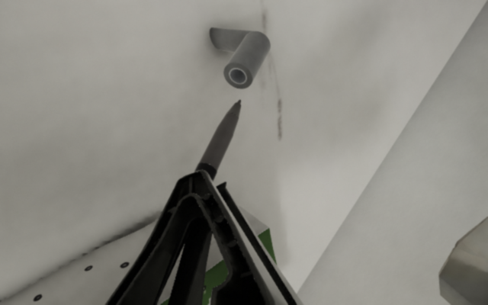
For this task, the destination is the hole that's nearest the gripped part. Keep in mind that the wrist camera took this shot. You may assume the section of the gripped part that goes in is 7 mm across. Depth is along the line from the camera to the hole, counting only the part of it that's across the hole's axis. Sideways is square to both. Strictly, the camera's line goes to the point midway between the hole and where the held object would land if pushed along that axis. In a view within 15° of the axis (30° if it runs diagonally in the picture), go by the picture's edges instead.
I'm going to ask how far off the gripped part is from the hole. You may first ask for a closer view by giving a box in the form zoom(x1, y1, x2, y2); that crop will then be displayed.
zoom(200, 60, 300, 160)
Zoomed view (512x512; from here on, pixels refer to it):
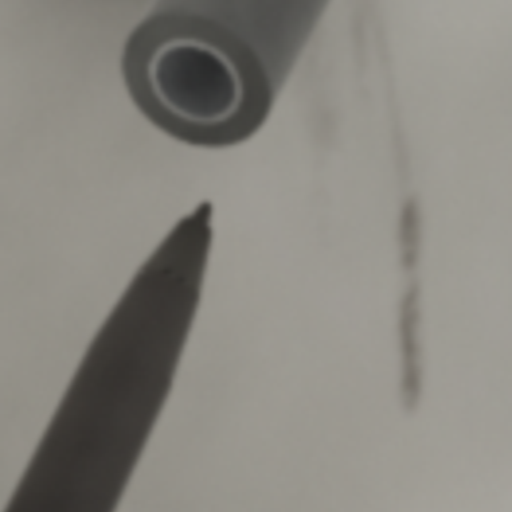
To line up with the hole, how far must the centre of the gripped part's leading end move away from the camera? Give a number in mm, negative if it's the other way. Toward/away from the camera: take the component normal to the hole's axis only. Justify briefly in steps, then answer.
Leading end at [208, 202], hole at [195, 82]
Gap along the axis ≈ 2.8 mm
Pushed straight in, it lands at [217, 186]
Its miss has a component of 78.4 px away from the camera
Scale that way ≈ 7.52 px/mm
Offset = 78.4 / 7.52 = 10.4 mm
So: -10.4
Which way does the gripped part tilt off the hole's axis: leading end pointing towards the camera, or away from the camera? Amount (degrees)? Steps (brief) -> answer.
Leading end at [208, 202]
30 mm back along its center line: [95, 438]
If it were straight, that would be at [96, 404]
The difference has a component of 33.8 px away from the camera
At about 6.71 px/mm, that's 33.8 / 6.71 = 5.0 mm
Its back end leans asin(5.0 / 30) = 10° that way, so its leading end points towards the camera
So: Towards, 10°
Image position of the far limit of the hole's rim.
[180, 109]
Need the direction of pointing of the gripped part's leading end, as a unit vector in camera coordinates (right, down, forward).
[0.35, -0.81, 0.48]
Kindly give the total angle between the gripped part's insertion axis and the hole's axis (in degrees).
10°
